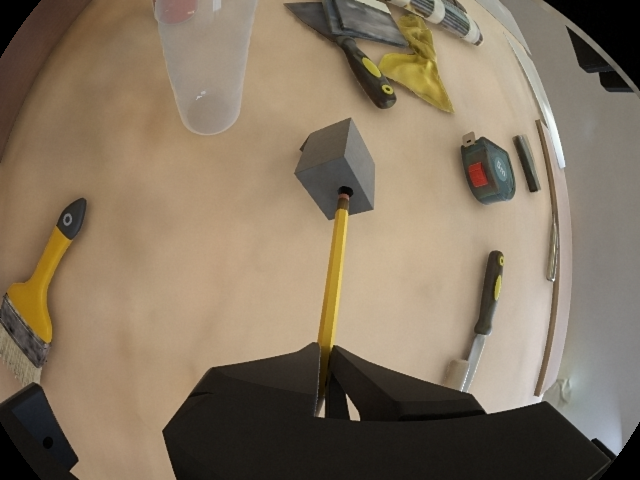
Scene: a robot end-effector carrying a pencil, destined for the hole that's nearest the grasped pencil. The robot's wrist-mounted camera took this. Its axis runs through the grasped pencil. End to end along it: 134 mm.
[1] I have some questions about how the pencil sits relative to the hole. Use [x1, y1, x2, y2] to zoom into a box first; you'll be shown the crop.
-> [290, 160, 390, 260]
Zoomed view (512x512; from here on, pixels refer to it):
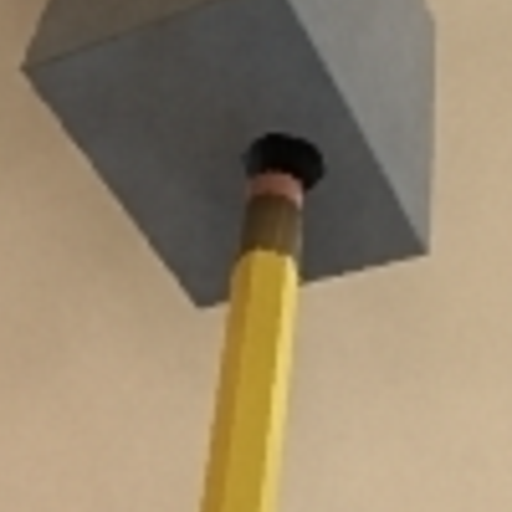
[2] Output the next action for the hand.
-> Shift the pencil 0.0020 m to the near side. Then guide it straight in.
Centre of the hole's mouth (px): (283, 164)
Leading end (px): (275, 189)
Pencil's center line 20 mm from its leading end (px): (261, 307)
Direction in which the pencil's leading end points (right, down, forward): [0.14, -0.80, 0.58]
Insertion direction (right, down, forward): [0.17, -0.79, 0.59]
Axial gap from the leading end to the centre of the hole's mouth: 0.0028 m
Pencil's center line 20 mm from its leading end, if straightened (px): (256, 305)
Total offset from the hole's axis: 0.0021 m
